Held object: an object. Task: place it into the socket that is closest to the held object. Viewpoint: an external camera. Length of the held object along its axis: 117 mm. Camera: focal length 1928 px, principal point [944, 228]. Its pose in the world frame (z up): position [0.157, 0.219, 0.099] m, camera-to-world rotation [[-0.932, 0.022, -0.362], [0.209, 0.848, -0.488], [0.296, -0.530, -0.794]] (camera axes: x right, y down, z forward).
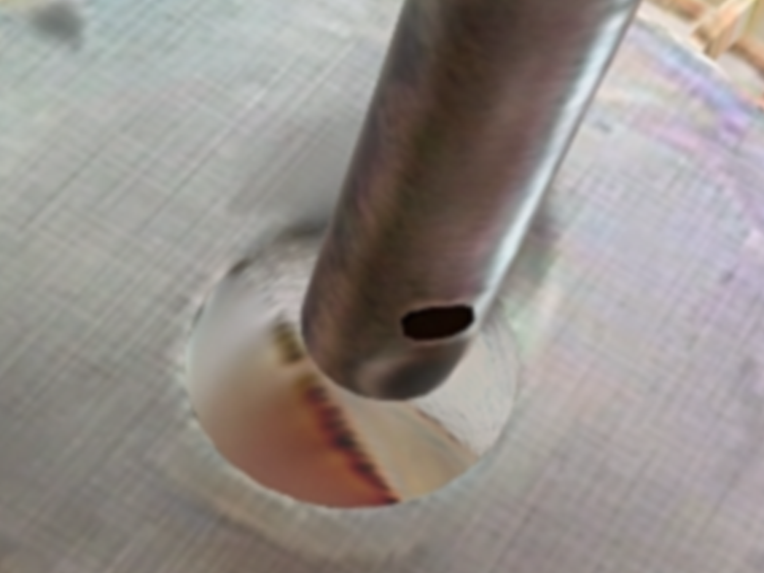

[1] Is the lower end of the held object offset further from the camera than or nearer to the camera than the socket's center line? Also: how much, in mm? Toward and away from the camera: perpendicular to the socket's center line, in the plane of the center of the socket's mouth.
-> 0.3 mm further

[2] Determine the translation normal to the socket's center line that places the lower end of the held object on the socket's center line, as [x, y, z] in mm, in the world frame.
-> [2.0, 0.0, 0.0]

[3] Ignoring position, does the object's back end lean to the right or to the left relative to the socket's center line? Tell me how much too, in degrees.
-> 7.1° right

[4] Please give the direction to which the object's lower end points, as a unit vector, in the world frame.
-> [0.12, -0.03, -0.99]

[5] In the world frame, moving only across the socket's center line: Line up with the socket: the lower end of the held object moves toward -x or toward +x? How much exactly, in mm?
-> 2.0 mm +x

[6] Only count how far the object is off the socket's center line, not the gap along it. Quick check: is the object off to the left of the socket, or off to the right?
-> It's off to the right.

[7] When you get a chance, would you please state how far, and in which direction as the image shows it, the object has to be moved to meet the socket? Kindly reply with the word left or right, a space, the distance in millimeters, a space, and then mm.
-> left 2.0 mm

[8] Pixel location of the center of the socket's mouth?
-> [356, 361]

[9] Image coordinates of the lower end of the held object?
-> [386, 328]

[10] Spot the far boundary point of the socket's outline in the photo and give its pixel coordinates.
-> [374, 225]

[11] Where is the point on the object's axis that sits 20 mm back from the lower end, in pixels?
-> [437, 204]

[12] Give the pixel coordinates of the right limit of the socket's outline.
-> [520, 376]

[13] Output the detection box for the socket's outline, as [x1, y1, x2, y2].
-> [185, 226, 519, 508]

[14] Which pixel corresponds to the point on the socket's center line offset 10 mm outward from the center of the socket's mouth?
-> [363, 302]

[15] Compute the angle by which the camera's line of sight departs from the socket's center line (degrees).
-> 28.5

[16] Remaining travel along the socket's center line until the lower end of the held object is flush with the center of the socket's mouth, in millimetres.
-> 5.6 mm

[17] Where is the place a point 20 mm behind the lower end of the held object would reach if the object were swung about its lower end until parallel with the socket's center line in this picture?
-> [403, 197]

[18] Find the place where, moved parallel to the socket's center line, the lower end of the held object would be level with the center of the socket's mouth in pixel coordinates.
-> [381, 360]

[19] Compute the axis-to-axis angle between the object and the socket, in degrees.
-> 7.1
